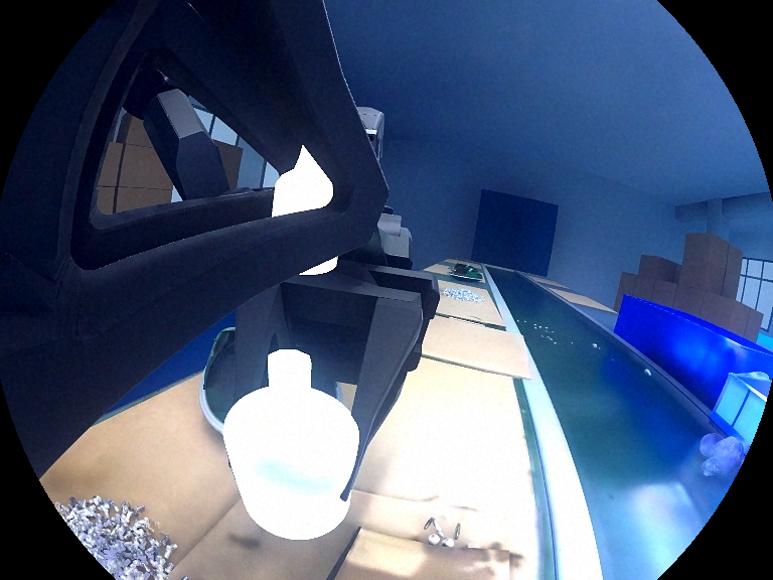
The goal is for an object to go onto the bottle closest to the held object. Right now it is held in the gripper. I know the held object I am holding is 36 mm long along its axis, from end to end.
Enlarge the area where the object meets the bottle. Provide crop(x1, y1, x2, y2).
crop(90, 80, 470, 460)
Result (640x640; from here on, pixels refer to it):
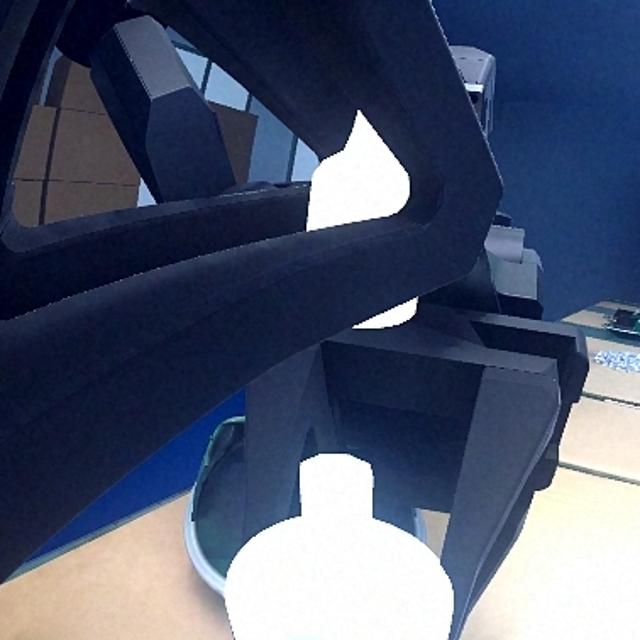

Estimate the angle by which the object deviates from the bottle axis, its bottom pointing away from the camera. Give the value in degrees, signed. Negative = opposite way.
14

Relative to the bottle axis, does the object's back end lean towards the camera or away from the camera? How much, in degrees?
towards, 14°

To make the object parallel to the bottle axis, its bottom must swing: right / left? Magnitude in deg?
left, 1°

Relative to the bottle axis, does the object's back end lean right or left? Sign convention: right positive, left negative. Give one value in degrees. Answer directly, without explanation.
-1

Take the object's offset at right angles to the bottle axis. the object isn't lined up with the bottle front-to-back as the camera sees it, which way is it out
forward, toward the camera

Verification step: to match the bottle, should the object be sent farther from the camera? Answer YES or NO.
YES

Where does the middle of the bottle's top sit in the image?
(336, 470)

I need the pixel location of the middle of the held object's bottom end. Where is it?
(358, 303)

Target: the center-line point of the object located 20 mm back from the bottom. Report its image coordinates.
(374, 165)

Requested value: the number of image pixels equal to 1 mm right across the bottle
5.8

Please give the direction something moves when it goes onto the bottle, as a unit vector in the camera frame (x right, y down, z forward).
[-0.15, 0.97, 0.21]

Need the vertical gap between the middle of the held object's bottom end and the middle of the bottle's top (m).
0.0287 m

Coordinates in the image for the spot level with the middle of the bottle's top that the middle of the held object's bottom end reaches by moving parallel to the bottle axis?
(348, 478)

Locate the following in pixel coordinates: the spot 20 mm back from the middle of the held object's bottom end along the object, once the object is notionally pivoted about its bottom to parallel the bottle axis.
(376, 167)
